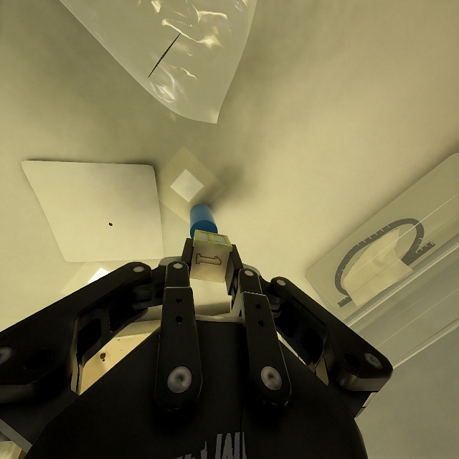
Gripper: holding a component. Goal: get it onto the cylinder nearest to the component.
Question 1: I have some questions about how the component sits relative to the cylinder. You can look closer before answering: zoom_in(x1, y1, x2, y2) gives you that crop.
zoom_in(170, 180, 270, 280)
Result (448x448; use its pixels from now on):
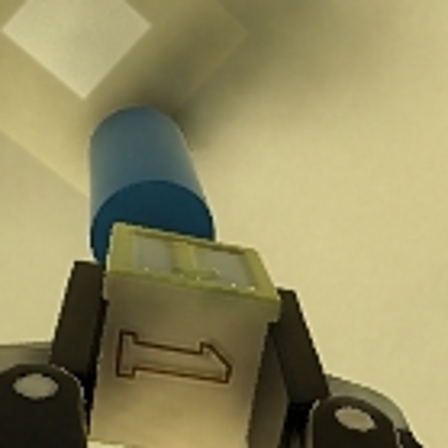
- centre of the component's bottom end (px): (173, 306)
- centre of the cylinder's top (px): (153, 238)
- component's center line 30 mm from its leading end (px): (180, 368)
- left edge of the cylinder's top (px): (90, 250)
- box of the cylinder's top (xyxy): [91, 181, 214, 292]
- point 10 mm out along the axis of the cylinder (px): (157, 258)
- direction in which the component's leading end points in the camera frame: [-0.15, -0.24, 0.96]
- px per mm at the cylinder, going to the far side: 3.9
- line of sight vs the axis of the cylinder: 26°
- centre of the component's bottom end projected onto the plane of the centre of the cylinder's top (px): (161, 246)
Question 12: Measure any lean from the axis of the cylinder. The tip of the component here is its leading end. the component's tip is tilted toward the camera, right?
no
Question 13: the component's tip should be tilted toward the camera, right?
yes
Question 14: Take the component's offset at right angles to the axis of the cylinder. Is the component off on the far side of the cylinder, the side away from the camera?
Yes
